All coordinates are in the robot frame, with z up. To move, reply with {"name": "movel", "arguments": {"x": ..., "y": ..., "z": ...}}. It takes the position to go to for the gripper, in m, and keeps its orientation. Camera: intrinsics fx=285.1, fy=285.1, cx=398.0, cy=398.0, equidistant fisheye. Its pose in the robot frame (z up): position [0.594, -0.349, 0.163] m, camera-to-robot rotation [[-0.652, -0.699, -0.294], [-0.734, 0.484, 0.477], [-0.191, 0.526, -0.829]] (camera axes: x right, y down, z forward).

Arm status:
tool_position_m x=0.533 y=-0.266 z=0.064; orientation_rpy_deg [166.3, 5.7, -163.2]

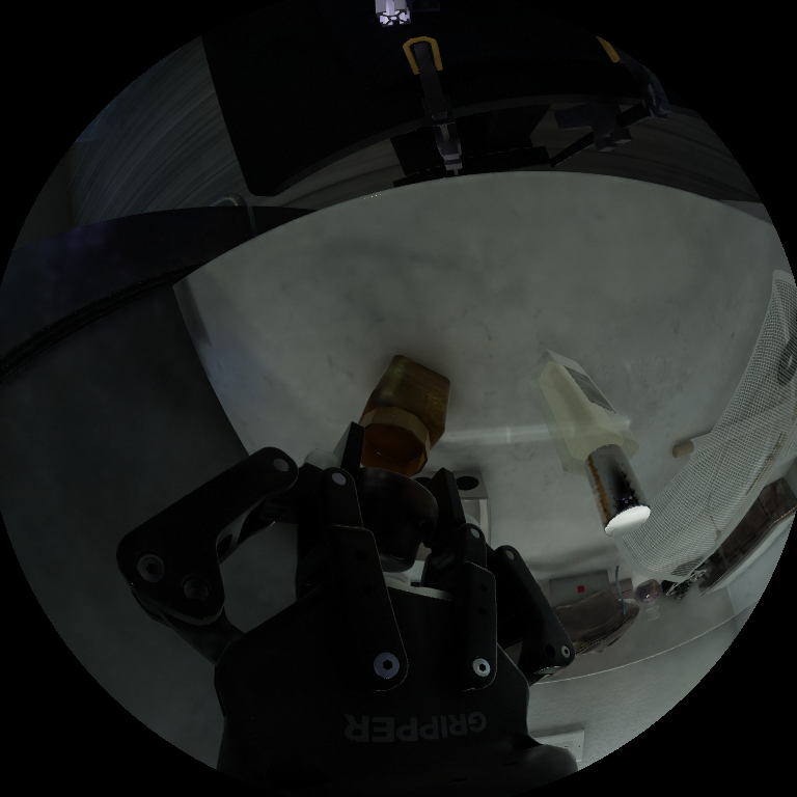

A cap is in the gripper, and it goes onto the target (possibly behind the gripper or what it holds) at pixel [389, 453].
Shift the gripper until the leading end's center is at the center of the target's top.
{"name": "movel", "arguments": {"x": 0.538, "y": -0.264, "z": 0.040}}

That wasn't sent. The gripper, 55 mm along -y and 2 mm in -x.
{"name": "movel", "arguments": {"x": 0.531, "y": -0.321, "z": 0.064}}
